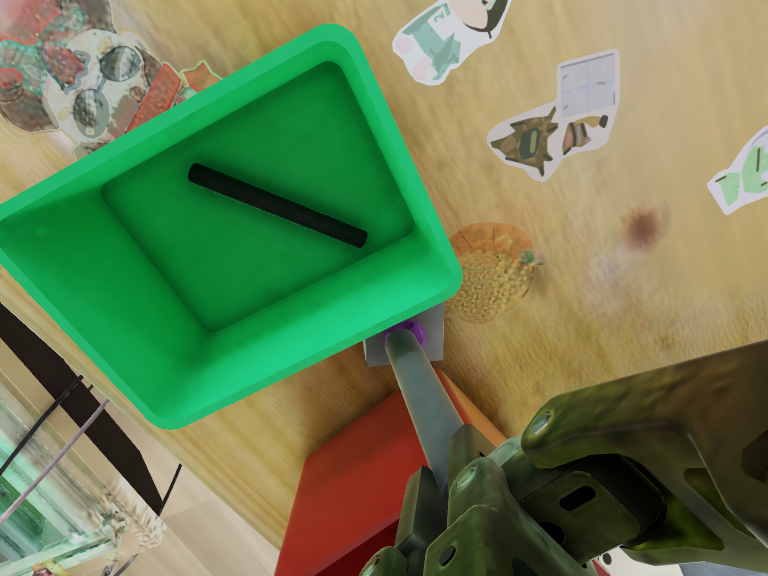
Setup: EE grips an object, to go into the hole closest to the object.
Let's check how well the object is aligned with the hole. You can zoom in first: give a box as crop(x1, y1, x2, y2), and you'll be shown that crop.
crop(310, 280, 470, 440)
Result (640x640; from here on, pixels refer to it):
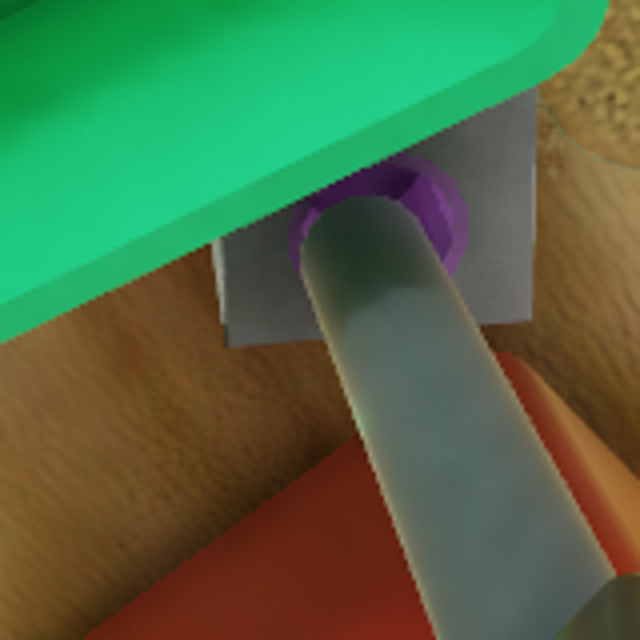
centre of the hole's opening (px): (378, 233)
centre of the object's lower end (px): (361, 250)
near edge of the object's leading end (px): (343, 193)
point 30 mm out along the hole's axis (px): (420, 364)
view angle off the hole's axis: 31°
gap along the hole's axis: 7.7 mm
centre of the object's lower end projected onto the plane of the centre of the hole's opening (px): (352, 219)
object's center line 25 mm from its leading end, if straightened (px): (394, 362)

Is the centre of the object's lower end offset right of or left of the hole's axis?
left

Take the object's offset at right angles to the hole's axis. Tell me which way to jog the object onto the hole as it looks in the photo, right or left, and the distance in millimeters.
Right, 2.7 millimeters

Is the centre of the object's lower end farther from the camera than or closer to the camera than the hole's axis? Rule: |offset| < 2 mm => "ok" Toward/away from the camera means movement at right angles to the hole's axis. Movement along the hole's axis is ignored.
closer

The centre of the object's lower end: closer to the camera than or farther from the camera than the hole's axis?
closer

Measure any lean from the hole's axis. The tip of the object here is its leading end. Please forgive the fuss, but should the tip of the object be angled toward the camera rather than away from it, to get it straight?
Yes

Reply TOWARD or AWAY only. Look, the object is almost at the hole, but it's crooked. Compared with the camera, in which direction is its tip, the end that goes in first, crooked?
AWAY
